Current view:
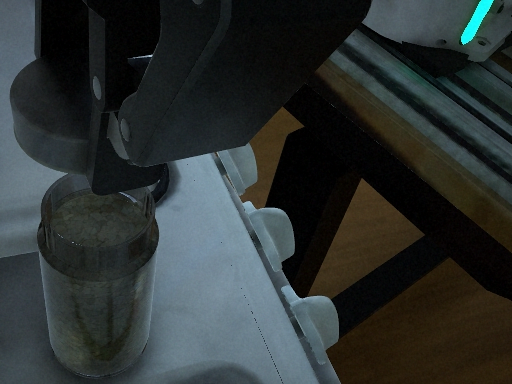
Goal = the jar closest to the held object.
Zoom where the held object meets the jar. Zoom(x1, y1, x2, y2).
zoom(0, 30, 250, 280)
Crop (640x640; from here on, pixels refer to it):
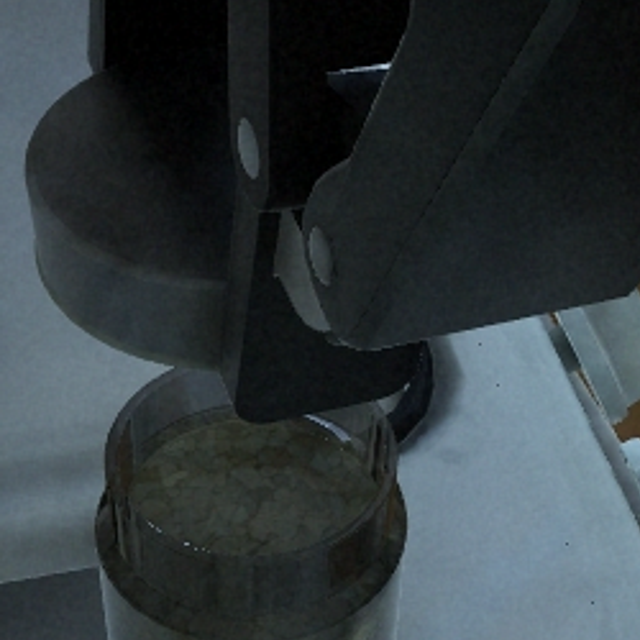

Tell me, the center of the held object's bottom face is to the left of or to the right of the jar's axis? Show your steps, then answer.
Lower end at (233, 241), jar at (254, 450)
Gap along the axis ≈ 32.7 mm
Pushed straight on, it lands at (237, 420)
Its miss has a component of 16.2 px to the left
Scale that way ≈ 7.58 px/mm
Offset = 16.2 / 7.58 = 2.1 mm
Answer: Left

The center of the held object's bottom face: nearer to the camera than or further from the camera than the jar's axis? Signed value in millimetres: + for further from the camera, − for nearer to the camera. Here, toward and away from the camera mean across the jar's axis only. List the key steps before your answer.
Lower end at (233, 241), jar at (254, 450)
Gap along the axis ≈ 32.7 mm
Pushed straight on, it lands at (237, 420)
Its miss has a component of 30.8 px further from the camera
Scale that way ≈ 5.5 px/mm
Offset = 30.8 / 5.5 = 5.6 mm
Answer: 5.6

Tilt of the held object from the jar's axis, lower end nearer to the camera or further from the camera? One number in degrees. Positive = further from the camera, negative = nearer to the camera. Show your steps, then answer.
Lower end at (233, 241)
10 mm back along its center line: (229, 177)
If it were straight, that would be at (232, 177)
The difference has a component of 0.4 px further from the camera
At about 5.46 px/mm, that's 0.4 / 5.46 = 0.1 mm
Its top leans asin(0.1 / 10) = 1° that way, so its lower end points nearer to the camera
Answer: -1

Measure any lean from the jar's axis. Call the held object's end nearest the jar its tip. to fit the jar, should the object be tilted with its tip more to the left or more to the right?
left
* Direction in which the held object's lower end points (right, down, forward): [-0.14, 0.68, 0.72]
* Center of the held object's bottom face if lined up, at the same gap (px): (252, 272)
